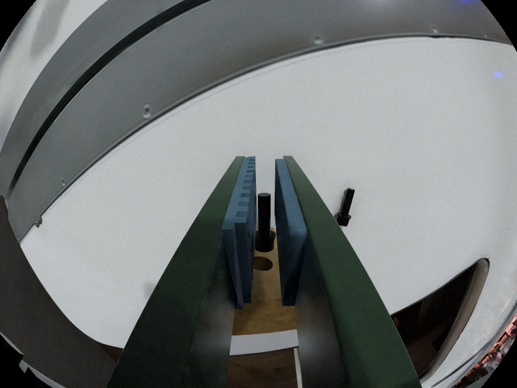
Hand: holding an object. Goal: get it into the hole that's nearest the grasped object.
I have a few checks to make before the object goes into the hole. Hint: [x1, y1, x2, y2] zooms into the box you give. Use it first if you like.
[200, 170, 340, 310]
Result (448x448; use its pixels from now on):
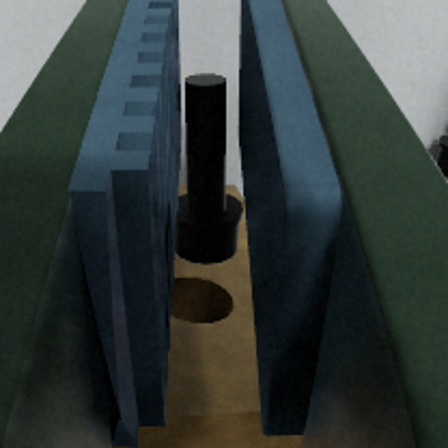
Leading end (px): [206, 247]
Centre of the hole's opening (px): [195, 299]
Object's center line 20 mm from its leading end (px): [205, 103]
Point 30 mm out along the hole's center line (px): [230, 101]
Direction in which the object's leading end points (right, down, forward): [0.01, 0.96, 0.28]
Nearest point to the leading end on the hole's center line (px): [206, 237]

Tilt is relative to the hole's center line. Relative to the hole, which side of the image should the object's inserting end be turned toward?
Left

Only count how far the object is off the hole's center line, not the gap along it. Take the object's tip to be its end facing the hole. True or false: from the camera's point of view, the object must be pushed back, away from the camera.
True

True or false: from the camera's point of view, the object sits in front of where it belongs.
True
